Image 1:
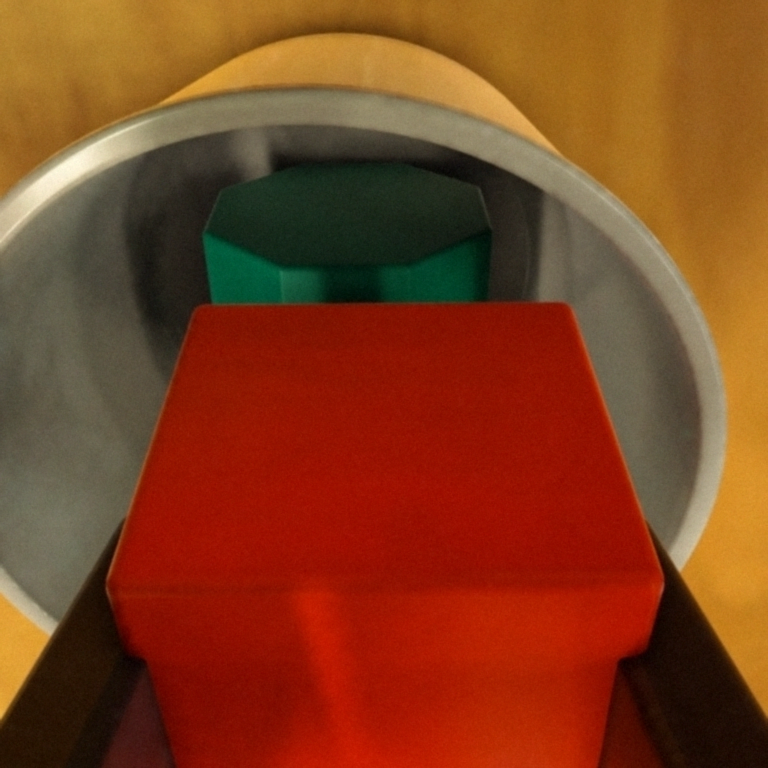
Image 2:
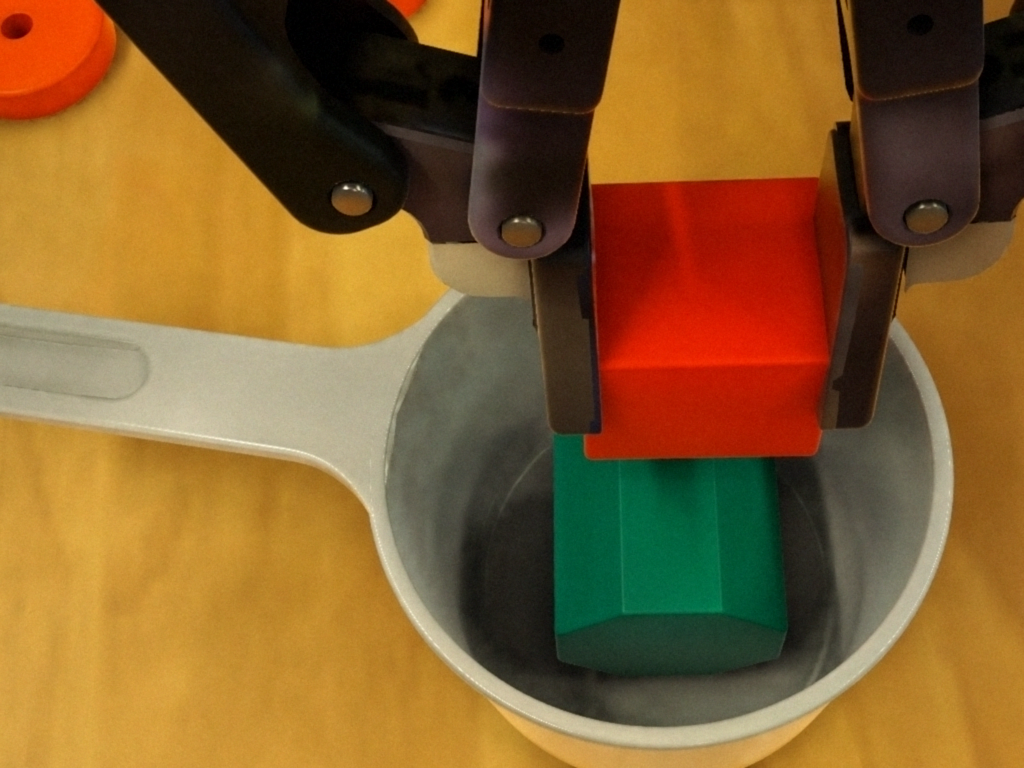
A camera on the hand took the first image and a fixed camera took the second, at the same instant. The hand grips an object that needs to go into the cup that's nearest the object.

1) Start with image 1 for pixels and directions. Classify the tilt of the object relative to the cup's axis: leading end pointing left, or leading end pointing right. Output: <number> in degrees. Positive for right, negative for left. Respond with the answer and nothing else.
-1

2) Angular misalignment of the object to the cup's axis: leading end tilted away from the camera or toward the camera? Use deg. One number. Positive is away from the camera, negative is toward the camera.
0

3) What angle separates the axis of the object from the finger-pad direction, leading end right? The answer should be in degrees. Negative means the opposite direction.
0

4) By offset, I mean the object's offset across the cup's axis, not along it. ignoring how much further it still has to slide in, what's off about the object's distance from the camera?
it's too close

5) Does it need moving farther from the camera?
Yes.
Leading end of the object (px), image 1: (383, 423)
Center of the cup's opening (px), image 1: (323, 496)
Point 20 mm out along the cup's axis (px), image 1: (307, 644)
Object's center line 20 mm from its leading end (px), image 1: (384, 574)
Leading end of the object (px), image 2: (697, 373)
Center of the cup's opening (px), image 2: (654, 454)
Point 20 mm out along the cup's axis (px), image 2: (654, 397)
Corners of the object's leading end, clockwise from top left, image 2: (583, 294), (804, 288), (818, 457), (584, 462)
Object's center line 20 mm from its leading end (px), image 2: (702, 311)
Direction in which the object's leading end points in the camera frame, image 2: [0.07, 0.43, 0.90]
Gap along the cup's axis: 2.6 mm
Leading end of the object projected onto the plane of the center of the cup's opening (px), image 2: (696, 381)
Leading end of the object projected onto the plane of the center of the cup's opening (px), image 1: (383, 407)
